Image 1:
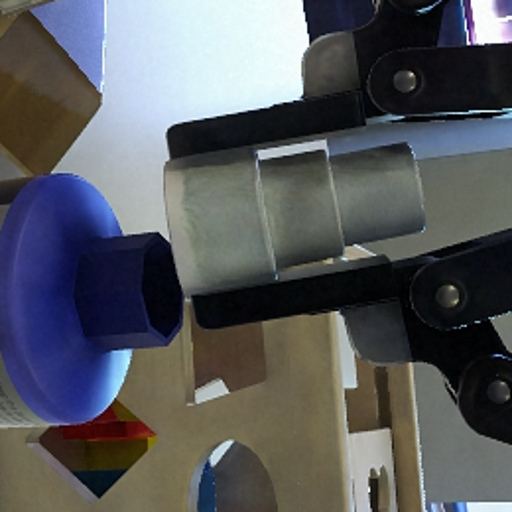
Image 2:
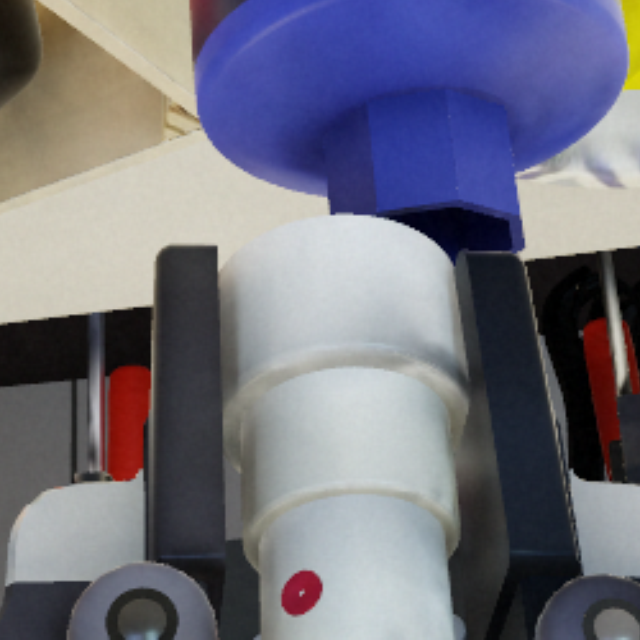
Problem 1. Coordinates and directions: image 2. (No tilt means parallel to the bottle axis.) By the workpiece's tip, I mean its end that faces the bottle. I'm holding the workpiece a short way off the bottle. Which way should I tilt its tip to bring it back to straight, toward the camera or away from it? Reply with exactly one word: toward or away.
toward

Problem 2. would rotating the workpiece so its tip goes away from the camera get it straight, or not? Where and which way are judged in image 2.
no

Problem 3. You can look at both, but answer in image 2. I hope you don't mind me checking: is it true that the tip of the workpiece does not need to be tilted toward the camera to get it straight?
No

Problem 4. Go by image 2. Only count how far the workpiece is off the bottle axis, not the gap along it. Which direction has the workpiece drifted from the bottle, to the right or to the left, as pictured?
It has drifted to the left.
